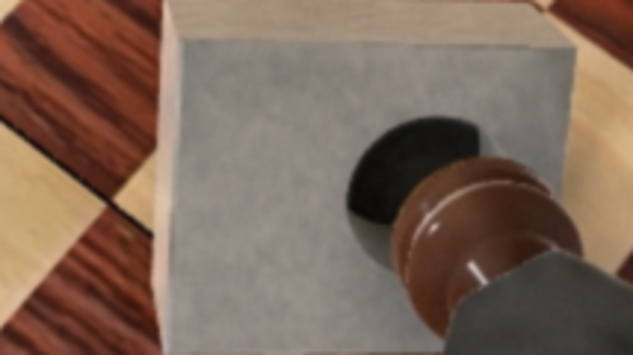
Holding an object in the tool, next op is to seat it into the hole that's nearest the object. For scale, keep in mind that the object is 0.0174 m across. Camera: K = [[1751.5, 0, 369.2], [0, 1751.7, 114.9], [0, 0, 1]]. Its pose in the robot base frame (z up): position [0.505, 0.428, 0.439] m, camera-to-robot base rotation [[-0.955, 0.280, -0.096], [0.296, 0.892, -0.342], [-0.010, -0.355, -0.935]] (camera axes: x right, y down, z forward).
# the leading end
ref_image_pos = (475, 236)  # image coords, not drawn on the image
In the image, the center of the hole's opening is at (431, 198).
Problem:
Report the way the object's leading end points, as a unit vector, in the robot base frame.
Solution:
[0.03, -0.72, -0.69]
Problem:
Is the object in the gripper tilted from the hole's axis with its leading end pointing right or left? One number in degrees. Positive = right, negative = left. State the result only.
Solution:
-3
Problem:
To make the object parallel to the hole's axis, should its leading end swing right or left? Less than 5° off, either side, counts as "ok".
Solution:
ok
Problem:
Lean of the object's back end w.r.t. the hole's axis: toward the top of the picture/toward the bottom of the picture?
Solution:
down
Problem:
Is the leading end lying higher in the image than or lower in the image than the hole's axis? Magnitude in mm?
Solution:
higher, 3.5 mm
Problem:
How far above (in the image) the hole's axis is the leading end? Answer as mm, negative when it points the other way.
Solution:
3.5
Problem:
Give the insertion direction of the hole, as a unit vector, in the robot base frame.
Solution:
[0.00, -0.65, -0.76]
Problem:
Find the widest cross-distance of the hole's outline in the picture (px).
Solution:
172 px
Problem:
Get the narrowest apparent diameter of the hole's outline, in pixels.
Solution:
156 px
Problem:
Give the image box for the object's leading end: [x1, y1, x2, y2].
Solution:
[390, 156, 559, 313]
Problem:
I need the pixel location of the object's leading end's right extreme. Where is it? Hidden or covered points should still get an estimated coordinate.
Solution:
(559, 228)
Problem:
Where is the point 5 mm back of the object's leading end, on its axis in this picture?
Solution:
(490, 260)
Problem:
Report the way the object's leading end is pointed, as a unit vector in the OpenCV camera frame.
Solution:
[-0.23, -0.39, 0.89]
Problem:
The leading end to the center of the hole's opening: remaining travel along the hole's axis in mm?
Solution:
20.1 mm
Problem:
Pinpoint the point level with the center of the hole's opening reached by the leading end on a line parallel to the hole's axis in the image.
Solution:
(431, 168)
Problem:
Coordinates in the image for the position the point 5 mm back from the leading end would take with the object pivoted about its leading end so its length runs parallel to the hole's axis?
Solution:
(488, 255)
